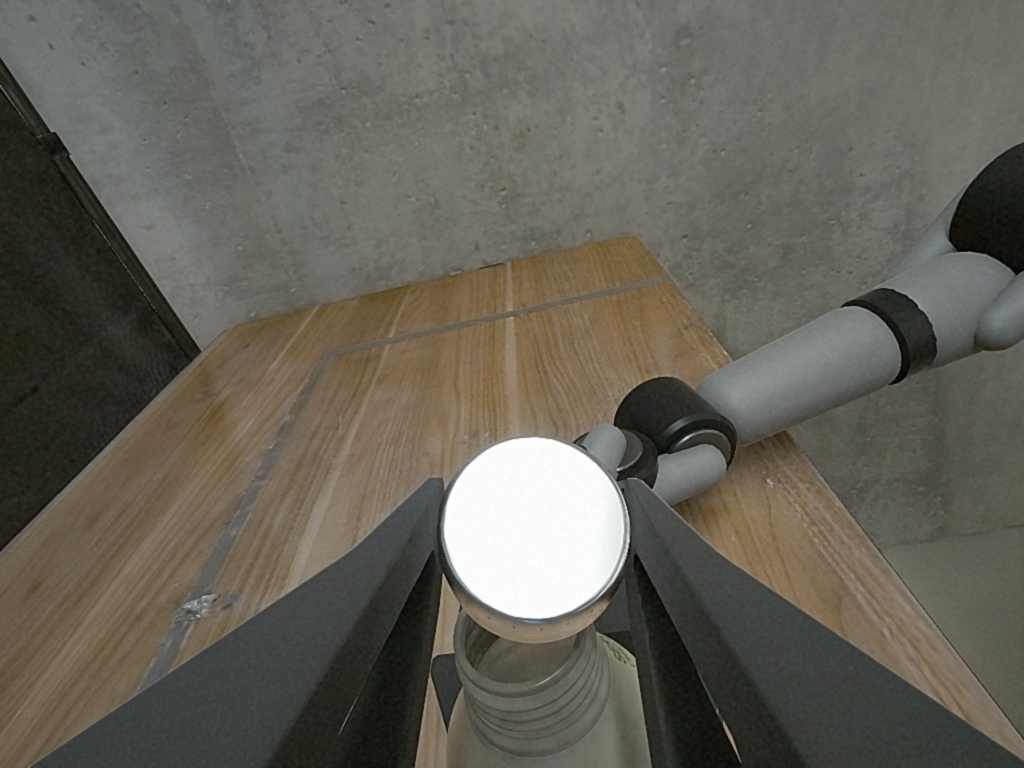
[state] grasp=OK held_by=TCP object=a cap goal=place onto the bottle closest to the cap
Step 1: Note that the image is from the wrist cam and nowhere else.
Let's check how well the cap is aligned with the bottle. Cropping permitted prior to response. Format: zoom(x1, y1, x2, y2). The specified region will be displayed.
zoom(340, 368, 740, 768)
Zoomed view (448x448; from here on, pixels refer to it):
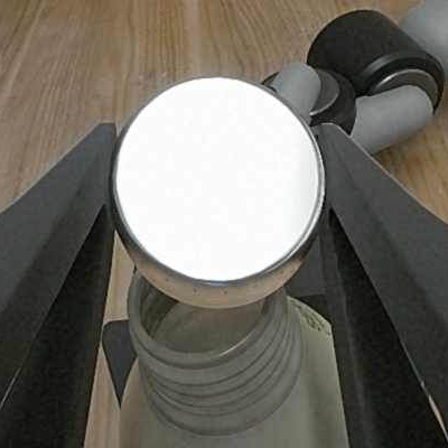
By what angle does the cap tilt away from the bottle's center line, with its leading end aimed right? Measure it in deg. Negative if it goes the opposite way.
-4
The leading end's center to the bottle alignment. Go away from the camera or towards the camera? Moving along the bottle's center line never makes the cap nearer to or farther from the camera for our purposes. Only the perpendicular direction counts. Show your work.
Leading end at (216, 199), bottle at (200, 286)
Gap along the axis ≈ 25.8 mm
Pushed straight on, it lands at (240, 283)
Its miss has a component of 10.9 px towards the camera
Scale that way ≈ 4.02 px/mm
Offset = 10.9 / 4.02 = 2.7 mm
Answer: Away
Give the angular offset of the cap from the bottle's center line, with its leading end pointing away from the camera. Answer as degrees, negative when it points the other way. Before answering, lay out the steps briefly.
If it were straight, the cap would be seen about 44° from end-on
It's seen about 16° from end-on
Its back end leans 44 - 16 = 28° towards the camera, so its leading end points away from the camera
Answer: 28
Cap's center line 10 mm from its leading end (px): (216, 182)
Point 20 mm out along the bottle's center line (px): (178, 223)
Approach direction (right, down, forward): [0.22, 0.84, 0.50]
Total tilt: 29°
